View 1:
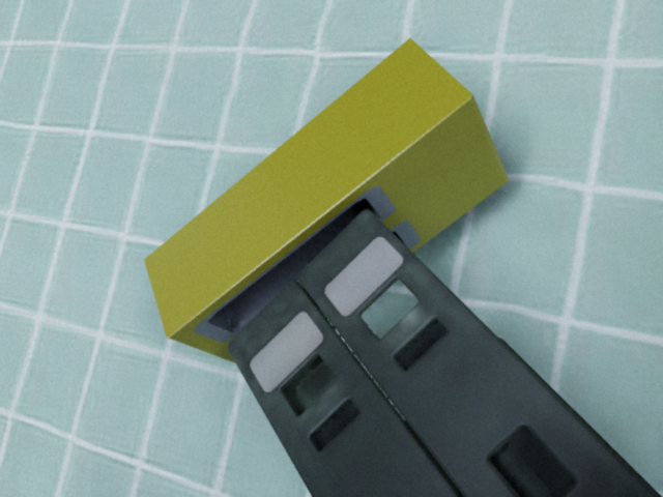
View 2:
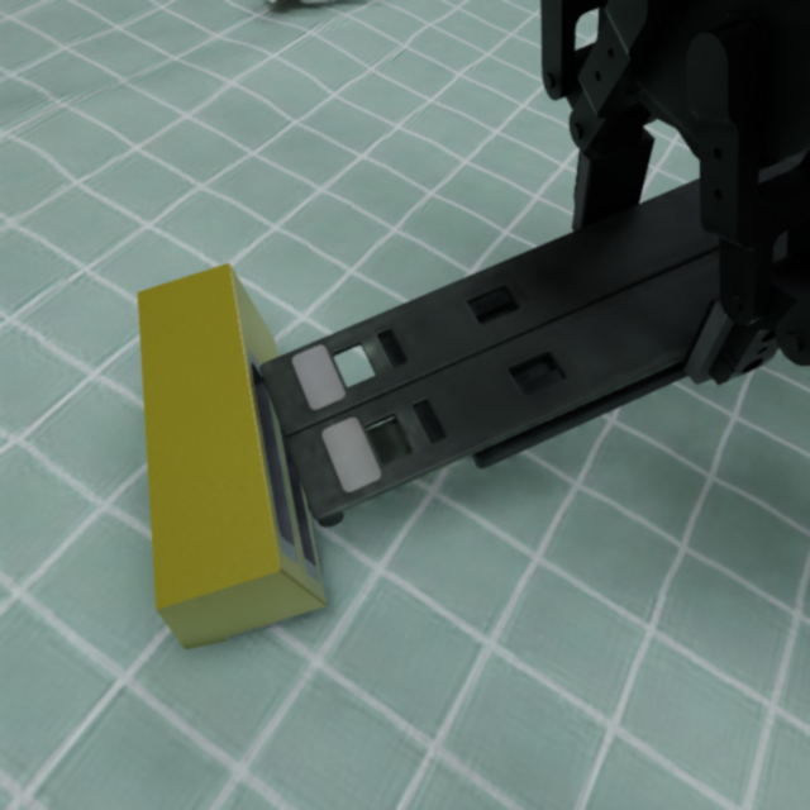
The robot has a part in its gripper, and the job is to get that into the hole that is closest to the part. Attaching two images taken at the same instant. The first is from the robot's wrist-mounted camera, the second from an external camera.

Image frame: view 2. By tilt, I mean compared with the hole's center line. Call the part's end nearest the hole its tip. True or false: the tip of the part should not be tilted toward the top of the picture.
False
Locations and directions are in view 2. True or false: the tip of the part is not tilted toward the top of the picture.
True
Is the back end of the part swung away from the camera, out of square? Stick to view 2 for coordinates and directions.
Yes
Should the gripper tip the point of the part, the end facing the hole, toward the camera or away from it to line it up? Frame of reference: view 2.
Away from it
